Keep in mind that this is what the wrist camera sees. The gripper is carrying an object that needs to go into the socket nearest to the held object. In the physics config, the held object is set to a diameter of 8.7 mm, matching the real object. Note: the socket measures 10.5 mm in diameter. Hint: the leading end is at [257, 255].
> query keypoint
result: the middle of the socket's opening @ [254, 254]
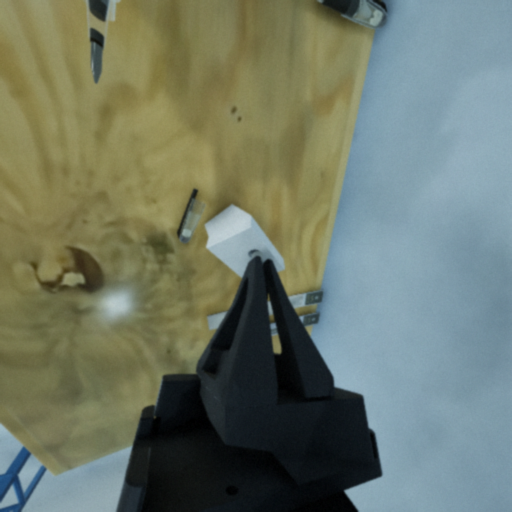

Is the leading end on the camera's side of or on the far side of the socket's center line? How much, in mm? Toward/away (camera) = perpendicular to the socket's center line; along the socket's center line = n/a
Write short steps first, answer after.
Leading end at [257, 255], socket at [254, 254]
Gap along the axis ≈ 1.7 mm
Pushed straight in, it lands at [257, 253]
Its miss has a component of 0.1 px towards the camera
Scale that way ≈ 0.85 px/mm
Offset = 0.1 / 0.85 = 0.1 mm
Answer: Camera's side, 0.1 mm
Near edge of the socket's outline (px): [254, 249]
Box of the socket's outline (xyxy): [248, 249, 261, 258]
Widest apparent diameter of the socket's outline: 13 px
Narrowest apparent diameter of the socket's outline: 9 px
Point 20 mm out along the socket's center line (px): [254, 275]
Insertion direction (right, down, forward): [0.00, -0.75, 0.66]
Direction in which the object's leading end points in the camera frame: [-0.13, -0.57, 0.81]
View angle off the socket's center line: 48°
